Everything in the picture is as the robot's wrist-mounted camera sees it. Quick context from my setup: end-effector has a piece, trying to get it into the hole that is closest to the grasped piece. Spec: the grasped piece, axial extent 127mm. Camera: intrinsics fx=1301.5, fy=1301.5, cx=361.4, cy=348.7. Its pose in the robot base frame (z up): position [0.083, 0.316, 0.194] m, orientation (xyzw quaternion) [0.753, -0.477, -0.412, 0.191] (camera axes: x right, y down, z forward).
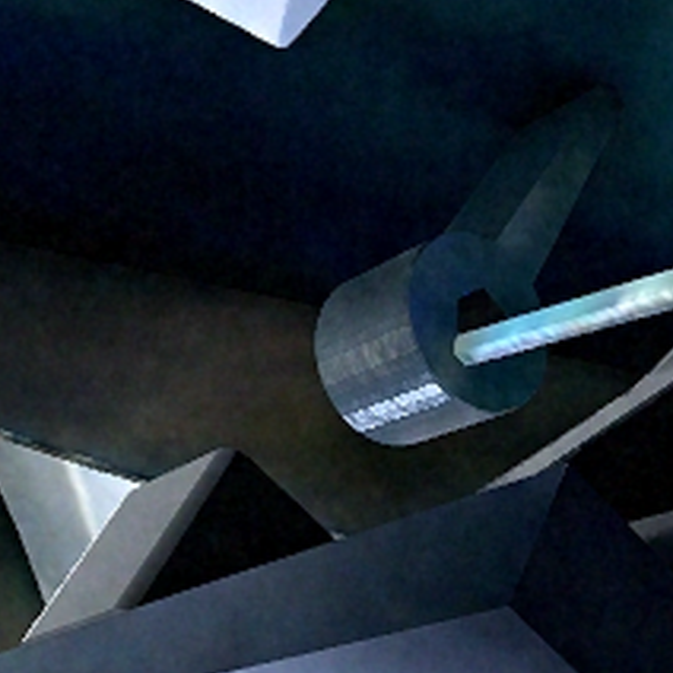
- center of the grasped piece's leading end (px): (467, 348)
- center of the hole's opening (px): (481, 320)
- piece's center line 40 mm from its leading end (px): (648, 296)
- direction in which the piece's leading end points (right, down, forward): [-0.53, 0.17, 0.83]
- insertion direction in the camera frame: [-0.60, 0.26, 0.75]
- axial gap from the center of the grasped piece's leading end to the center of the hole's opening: 1.3 mm
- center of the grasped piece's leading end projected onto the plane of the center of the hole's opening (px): (462, 350)
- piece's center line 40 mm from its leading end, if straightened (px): (665, 271)
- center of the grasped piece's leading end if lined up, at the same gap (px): (486, 318)
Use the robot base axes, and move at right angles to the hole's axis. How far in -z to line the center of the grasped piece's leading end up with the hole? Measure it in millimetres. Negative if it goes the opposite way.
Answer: 7.4
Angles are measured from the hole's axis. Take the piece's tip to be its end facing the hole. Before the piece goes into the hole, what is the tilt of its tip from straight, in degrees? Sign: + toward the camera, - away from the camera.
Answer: -7°
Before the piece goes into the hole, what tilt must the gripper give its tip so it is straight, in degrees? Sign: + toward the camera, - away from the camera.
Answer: +7°
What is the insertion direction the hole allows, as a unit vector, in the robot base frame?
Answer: [-0.87, 0.48, 0.00]
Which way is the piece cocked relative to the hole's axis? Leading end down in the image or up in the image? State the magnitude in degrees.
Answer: up, 3 degrees
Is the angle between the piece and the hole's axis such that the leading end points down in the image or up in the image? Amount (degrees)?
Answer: up, 3 degrees
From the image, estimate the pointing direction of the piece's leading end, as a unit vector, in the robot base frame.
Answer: [-0.87, 0.47, -0.13]
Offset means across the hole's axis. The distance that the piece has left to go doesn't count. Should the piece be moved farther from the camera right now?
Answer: Yes
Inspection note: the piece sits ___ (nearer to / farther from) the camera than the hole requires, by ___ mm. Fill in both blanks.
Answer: Nearer to, 6.6 mm
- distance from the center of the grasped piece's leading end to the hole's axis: 7.4 mm
